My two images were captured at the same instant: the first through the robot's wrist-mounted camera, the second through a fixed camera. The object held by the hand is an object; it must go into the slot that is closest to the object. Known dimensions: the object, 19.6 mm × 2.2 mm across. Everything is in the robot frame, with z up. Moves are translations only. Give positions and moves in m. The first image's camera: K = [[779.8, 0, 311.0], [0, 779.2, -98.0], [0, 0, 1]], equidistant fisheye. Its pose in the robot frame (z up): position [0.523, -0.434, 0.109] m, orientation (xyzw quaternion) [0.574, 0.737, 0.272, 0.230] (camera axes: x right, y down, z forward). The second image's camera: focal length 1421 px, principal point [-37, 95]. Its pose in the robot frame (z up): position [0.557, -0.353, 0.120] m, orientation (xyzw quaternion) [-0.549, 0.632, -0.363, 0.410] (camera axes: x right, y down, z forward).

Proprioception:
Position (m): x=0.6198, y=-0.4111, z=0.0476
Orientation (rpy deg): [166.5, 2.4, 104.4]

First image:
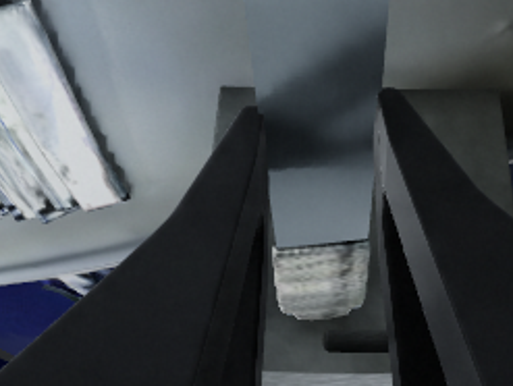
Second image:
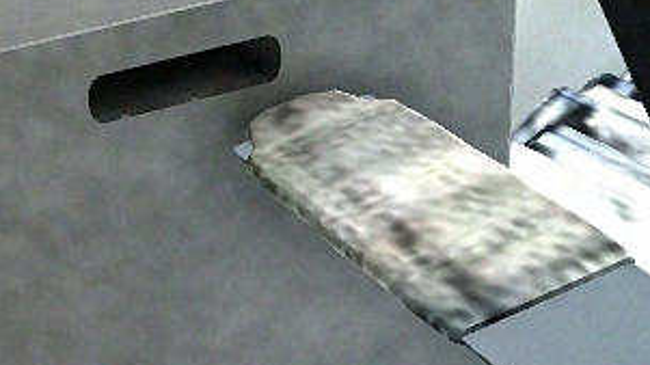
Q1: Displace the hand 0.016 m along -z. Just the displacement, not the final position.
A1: x=0.0000, y=0.0000, z=-0.0160
